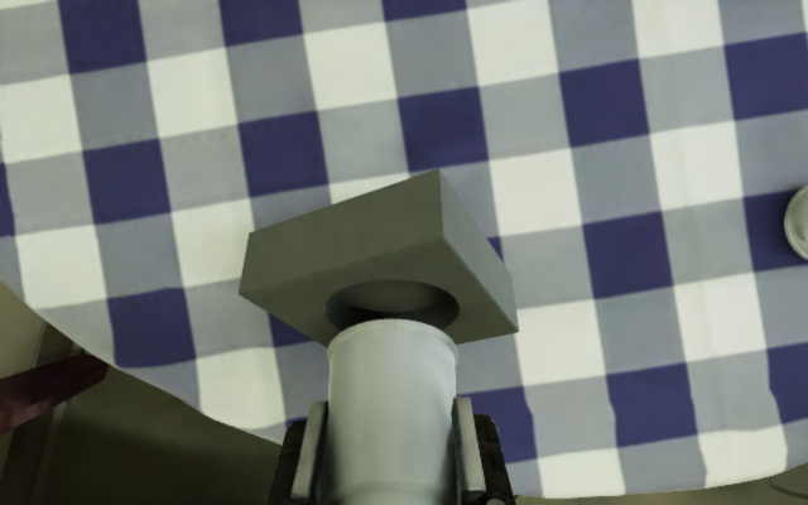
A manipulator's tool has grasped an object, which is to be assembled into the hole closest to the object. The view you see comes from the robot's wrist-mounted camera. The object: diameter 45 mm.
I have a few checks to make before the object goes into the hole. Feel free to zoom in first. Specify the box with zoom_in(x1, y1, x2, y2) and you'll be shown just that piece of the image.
zoom_in(200, 185, 520, 505)
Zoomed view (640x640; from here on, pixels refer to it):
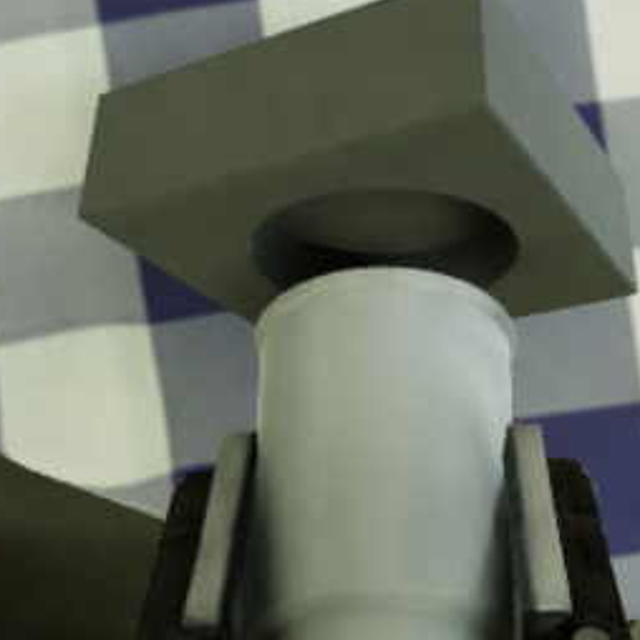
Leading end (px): (385, 341)
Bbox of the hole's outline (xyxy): [248, 187, 518, 308]
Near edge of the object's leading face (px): (385, 265)
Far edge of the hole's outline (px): (384, 308)
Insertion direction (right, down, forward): [-0.01, -0.84, 0.54]
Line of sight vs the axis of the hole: 64.0 degrees
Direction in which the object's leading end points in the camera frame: [-0.01, -0.74, 0.67]
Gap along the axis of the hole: 15.1 mm
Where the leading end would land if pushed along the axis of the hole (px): (385, 262)
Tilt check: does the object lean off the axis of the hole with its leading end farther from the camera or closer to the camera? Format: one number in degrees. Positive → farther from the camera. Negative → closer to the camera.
9.7
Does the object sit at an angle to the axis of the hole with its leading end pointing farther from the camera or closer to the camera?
Farther
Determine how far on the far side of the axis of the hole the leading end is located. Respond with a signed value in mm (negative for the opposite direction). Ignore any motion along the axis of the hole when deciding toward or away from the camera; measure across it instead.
3.0
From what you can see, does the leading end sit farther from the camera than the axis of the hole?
Yes
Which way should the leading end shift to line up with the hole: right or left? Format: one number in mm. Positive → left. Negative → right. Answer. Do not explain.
0.2
